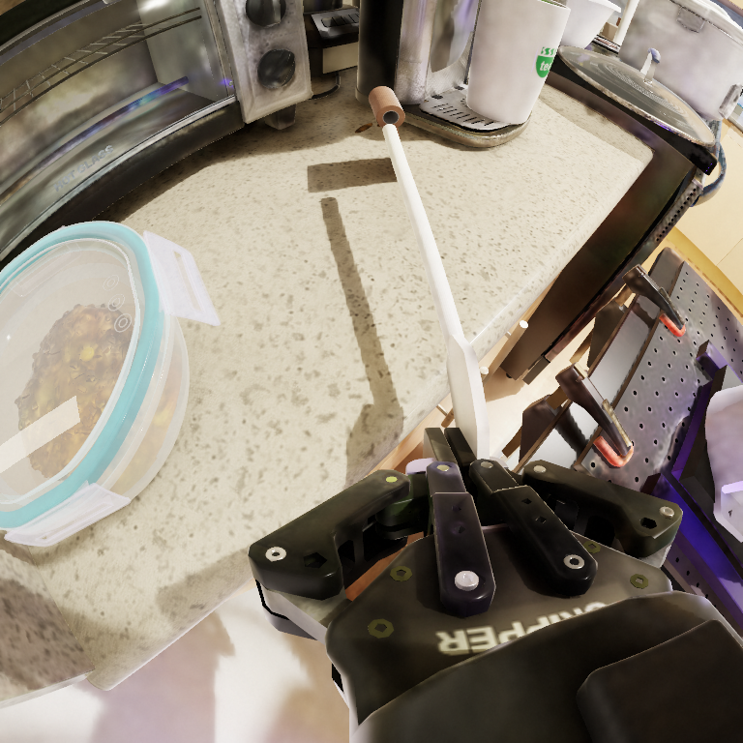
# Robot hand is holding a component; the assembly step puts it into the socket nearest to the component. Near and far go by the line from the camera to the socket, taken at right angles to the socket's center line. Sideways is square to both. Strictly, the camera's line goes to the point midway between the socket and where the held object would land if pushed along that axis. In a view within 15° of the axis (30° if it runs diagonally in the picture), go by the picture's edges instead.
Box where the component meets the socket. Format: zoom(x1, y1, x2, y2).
zoom(330, 80, 430, 180)
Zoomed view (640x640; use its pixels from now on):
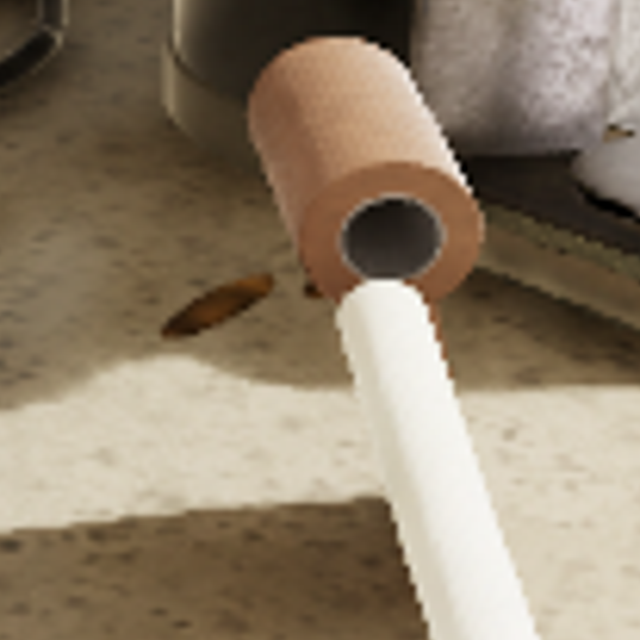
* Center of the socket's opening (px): (391, 239)
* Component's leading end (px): (379, 308)
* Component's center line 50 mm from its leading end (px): (451, 578)
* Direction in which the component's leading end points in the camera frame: [-0.12, -0.94, 0.31]
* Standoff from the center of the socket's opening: 10.0 mm
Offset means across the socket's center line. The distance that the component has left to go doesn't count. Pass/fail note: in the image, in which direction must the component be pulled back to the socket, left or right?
Right
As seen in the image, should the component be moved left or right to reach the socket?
Right
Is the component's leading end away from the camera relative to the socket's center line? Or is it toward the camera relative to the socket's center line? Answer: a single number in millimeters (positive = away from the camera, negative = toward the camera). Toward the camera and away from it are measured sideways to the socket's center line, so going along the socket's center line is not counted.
2.8
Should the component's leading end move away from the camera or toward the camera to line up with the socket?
Toward
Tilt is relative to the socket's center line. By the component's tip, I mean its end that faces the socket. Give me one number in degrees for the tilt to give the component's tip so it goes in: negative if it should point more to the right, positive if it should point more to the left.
+4°
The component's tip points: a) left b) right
b
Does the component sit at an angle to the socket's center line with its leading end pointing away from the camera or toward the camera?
Toward
